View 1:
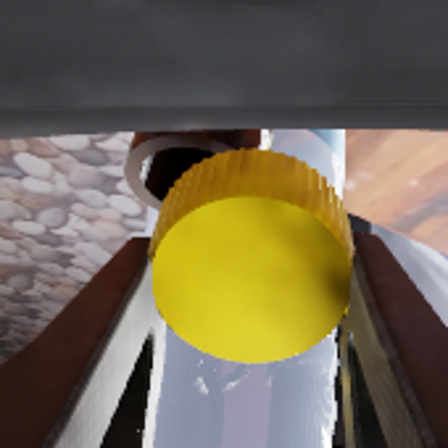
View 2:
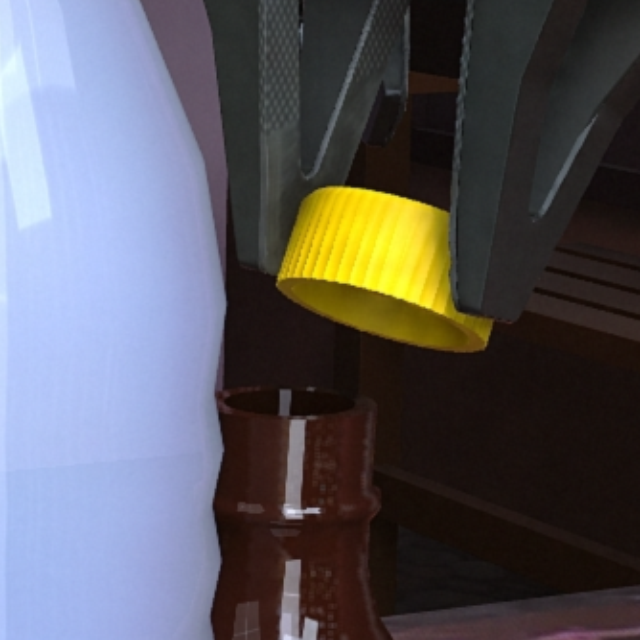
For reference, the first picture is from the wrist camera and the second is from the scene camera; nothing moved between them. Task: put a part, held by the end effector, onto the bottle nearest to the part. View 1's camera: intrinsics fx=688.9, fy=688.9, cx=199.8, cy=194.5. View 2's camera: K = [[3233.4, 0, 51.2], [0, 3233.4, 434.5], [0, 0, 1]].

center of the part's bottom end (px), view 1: [252, 235]
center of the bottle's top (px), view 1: [192, 181]
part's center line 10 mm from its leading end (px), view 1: [250, 269]
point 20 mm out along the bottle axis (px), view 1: [174, 276]
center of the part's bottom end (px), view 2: [380, 315]
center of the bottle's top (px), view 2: [289, 402]
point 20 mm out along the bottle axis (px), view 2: [292, 265]
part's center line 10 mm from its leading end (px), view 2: [401, 249]
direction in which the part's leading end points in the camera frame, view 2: [-0.30, 0.94, -0.13]
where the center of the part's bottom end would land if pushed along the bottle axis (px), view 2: [377, 407]
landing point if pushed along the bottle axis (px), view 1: [259, 171]

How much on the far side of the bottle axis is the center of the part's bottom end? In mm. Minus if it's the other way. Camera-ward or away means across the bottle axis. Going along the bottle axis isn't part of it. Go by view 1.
-6

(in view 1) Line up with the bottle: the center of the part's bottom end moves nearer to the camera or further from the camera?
further

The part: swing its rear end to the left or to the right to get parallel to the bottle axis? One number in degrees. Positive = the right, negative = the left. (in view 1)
-1

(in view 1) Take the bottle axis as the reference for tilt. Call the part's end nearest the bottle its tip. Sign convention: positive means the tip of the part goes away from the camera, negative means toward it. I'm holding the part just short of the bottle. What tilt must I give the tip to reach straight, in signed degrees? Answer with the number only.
-26

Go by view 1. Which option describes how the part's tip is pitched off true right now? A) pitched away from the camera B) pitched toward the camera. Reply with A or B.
A

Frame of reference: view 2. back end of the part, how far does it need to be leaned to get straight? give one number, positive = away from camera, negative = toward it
-21°

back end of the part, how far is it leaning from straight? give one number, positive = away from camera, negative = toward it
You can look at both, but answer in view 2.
+21°
